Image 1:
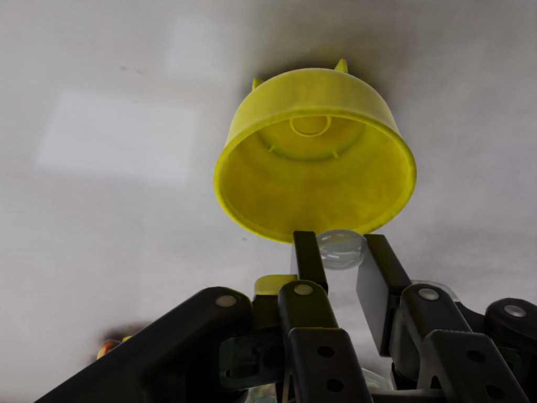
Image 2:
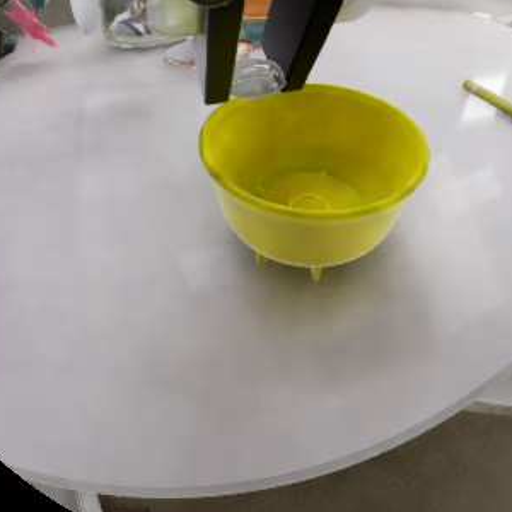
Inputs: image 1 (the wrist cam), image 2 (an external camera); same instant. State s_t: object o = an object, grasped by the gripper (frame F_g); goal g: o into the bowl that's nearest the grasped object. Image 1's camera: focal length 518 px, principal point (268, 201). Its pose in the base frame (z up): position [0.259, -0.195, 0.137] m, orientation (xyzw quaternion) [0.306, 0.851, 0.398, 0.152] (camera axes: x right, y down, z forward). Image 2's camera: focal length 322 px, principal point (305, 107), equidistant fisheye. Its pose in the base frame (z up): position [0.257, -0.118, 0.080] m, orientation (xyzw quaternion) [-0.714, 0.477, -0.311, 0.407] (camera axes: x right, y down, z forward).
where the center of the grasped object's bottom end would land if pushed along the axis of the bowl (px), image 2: (253, 100)
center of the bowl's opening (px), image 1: (313, 189)
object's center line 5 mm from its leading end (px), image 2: (252, 71)
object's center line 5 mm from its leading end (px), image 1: (338, 255)
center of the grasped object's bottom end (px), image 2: (252, 88)
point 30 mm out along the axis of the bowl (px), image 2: (325, 12)

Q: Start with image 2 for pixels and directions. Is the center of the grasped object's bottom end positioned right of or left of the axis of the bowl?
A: left

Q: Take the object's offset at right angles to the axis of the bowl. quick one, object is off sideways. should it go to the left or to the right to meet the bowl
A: to the right
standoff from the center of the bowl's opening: 4 mm
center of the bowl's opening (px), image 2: (315, 129)

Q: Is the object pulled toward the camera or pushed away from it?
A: pushed

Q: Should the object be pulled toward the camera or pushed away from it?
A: pulled
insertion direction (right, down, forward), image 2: [-0.06, 0.88, 0.47]

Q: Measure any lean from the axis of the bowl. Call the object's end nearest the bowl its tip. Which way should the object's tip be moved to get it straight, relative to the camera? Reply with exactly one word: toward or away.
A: away
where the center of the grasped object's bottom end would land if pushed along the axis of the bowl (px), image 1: (337, 231)
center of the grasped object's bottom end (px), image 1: (337, 241)
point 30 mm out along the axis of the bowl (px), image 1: (318, 276)

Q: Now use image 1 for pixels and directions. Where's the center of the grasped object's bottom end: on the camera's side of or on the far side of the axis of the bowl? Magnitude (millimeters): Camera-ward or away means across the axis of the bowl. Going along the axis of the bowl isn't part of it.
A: far side, 22 mm
